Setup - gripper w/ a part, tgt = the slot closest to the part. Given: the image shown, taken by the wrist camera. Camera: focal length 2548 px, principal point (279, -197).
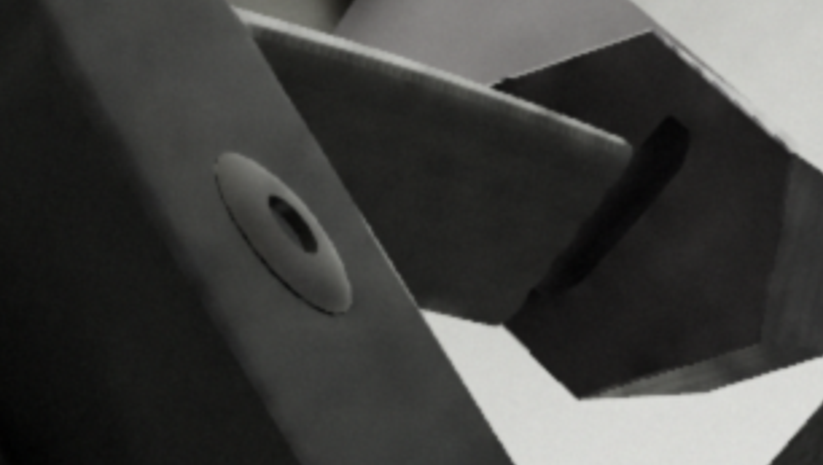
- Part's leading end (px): (566, 236)
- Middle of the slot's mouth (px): (613, 211)
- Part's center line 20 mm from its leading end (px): (430, 193)
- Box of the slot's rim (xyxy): [528, 118, 689, 296]
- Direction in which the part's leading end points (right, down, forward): [0.47, 0.26, 0.84]
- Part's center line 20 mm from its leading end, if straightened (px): (495, 219)
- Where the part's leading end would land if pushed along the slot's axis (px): (626, 251)
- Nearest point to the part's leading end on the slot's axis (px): (553, 191)
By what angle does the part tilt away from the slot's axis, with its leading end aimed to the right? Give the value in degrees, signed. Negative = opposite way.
11
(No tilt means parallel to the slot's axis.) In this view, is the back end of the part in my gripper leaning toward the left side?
Yes
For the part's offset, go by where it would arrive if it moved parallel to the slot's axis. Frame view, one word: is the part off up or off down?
down
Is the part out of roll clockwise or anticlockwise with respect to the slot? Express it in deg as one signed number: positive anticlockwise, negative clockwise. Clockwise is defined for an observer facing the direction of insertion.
3
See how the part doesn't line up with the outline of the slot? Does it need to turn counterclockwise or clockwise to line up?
clockwise
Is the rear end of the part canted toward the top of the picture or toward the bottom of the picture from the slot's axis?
Up
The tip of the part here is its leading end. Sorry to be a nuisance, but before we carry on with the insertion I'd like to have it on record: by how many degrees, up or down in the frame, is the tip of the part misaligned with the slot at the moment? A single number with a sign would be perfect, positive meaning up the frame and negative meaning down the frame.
-4°
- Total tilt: 12°
